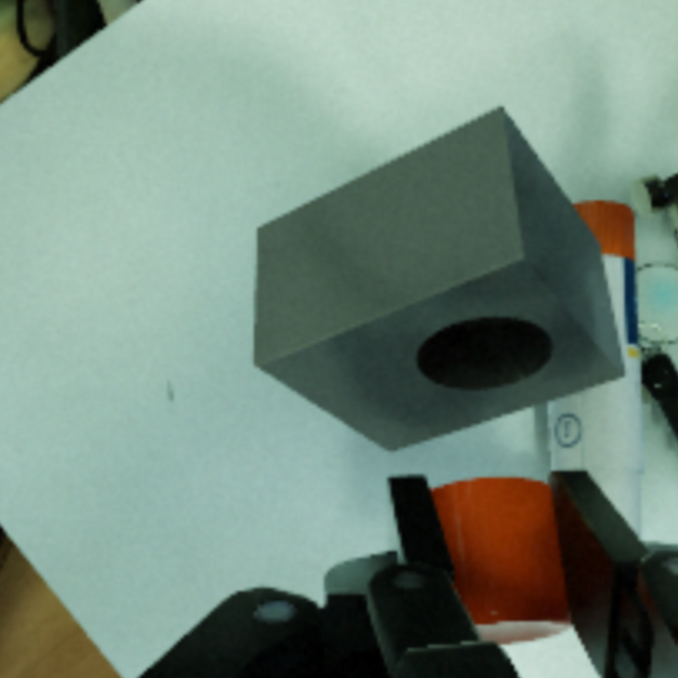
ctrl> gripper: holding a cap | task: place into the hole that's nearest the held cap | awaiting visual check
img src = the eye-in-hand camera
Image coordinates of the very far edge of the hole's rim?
(487, 389)
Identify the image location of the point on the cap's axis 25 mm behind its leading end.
(498, 633)
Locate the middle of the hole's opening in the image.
(484, 355)
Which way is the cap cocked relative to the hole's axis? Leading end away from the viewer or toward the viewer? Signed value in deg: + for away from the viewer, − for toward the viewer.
-5
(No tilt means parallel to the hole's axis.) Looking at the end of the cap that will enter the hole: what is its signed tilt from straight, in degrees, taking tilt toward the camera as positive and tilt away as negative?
5°
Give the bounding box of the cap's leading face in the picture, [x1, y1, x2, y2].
[410, 476, 554, 521]
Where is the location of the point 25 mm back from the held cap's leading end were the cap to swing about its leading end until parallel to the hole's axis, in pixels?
(495, 631)
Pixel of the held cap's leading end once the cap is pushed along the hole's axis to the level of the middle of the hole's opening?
(467, 356)
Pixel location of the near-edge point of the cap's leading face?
(479, 477)
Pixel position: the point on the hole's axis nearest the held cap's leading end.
(500, 499)
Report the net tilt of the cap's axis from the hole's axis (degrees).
5°
